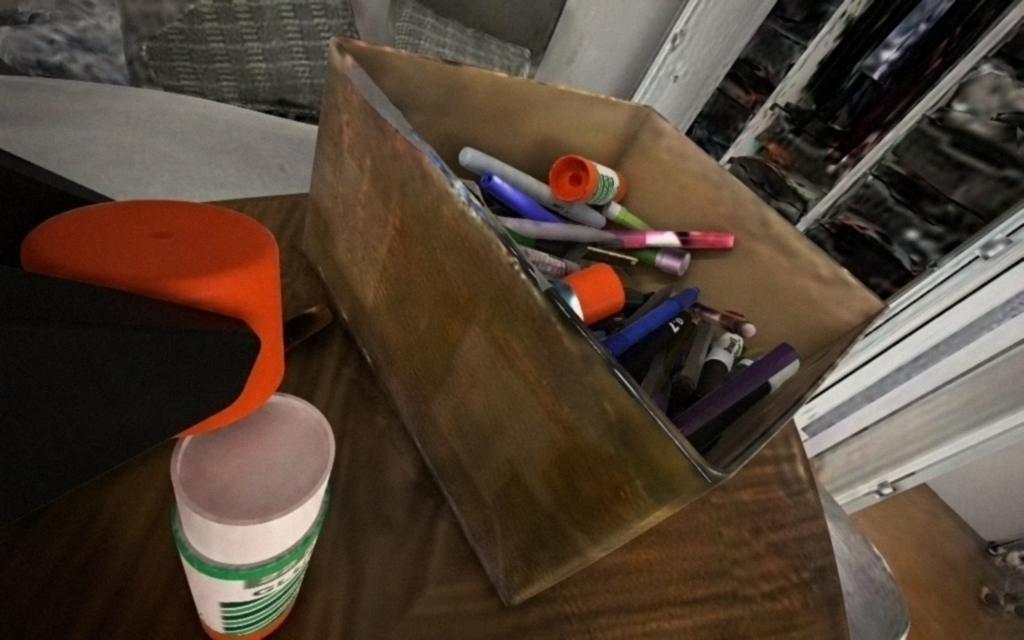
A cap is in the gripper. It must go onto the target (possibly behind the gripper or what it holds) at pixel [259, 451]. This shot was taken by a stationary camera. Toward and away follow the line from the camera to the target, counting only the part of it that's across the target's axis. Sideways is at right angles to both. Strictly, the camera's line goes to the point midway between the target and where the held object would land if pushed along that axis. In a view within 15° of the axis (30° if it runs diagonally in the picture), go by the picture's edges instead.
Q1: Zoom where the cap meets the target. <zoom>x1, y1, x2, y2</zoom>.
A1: <zoom>0, 120, 520, 640</zoom>
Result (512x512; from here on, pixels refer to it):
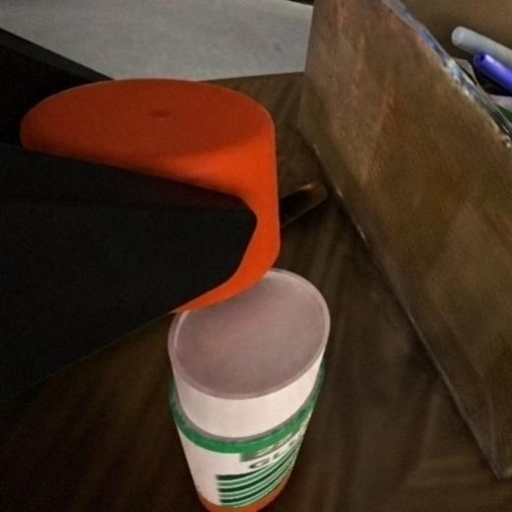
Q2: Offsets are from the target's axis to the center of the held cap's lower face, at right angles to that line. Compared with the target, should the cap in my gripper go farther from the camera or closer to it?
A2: It should go closer to the camera.
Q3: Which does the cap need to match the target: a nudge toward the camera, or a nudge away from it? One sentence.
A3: It needs a nudge toward the camera.
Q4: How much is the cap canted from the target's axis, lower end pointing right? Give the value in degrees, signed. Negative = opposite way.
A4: 3
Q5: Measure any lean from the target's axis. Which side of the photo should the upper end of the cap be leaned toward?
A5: The right.
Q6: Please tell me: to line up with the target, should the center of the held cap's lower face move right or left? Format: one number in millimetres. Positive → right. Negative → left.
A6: 9
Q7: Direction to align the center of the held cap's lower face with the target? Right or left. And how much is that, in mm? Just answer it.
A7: 9 mm right
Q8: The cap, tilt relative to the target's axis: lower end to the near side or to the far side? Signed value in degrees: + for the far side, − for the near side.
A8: -15
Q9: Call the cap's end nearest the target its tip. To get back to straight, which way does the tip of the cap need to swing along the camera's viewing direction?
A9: Away from the camera
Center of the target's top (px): [255, 326]
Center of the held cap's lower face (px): [186, 250]
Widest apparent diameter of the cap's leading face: 211 px
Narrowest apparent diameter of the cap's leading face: 108 px
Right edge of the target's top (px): [329, 313]
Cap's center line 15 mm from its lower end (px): [171, 168]
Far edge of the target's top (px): [250, 267]
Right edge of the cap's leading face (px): [279, 239]
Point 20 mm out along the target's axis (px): [259, 259]
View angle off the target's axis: 26°
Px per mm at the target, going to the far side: 5.6
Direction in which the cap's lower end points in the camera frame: [-0.24, 0.82, 0.52]
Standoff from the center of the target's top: 7 mm
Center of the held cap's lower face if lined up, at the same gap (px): [256, 305]
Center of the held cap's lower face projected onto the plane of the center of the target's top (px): [190, 275]
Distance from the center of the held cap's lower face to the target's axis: 14 mm
